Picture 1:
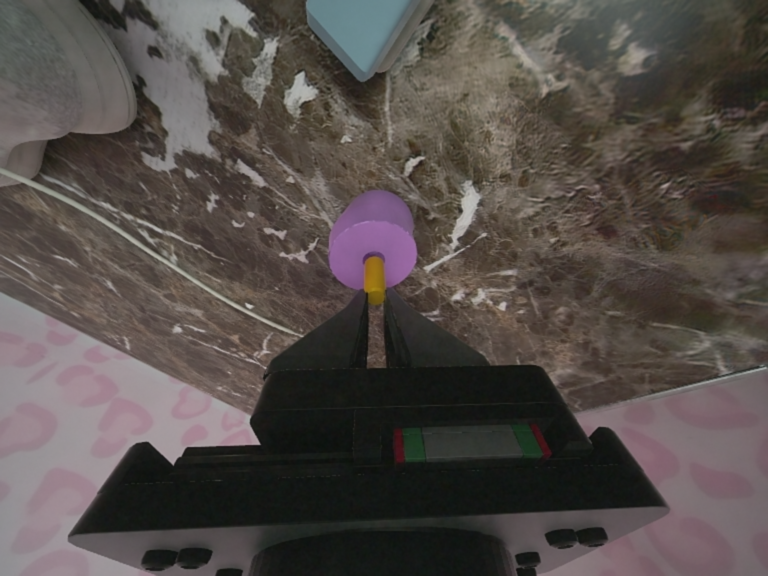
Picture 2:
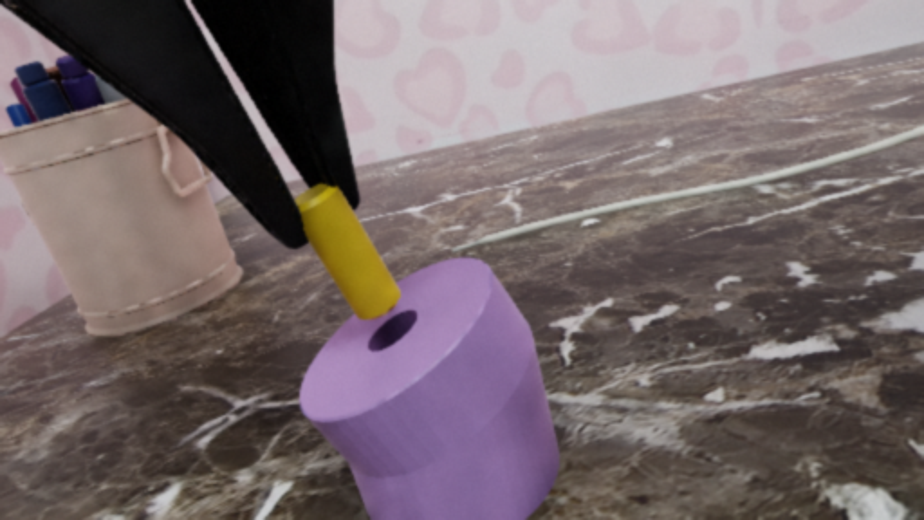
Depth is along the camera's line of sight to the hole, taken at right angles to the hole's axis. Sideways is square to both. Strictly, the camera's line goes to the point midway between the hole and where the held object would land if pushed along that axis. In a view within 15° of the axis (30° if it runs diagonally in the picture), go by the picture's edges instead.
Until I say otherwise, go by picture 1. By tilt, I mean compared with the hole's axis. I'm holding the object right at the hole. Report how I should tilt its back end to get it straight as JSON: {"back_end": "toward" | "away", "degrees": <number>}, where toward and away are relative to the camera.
{"back_end": "away", "degrees": 7}

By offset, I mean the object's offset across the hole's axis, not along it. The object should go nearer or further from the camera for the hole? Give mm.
Further, 4 mm.

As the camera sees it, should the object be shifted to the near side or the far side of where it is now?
the far side

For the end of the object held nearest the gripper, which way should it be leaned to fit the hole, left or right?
right

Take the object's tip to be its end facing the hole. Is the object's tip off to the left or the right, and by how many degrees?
The right, 4°

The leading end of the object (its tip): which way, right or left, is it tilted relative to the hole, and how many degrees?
Right, 4°
